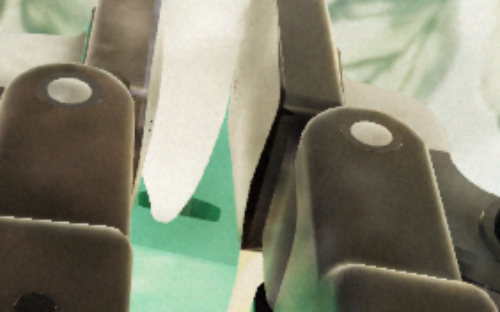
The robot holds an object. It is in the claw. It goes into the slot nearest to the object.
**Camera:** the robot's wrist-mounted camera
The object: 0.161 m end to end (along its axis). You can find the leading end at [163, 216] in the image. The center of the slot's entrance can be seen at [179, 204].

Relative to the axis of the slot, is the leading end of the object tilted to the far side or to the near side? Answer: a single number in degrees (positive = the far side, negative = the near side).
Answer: 8
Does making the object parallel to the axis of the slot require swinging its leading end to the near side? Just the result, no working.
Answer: yes
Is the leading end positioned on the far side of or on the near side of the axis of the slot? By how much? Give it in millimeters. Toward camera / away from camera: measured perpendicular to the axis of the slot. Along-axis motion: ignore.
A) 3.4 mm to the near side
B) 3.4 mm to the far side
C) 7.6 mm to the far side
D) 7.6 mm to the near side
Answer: D
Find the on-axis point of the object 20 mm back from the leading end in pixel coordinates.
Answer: [180, 126]
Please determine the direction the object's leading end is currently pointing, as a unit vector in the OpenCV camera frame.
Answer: [-0.15, 0.68, 0.72]
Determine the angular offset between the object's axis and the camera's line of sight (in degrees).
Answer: 42°
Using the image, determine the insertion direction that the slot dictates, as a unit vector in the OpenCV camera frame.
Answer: [-0.15, 0.77, 0.62]
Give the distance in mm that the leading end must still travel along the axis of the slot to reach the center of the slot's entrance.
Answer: 3.1 mm
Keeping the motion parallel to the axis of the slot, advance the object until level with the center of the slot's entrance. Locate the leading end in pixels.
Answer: [160, 230]
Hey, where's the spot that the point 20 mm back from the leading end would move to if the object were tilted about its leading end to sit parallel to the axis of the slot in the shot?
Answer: [181, 115]
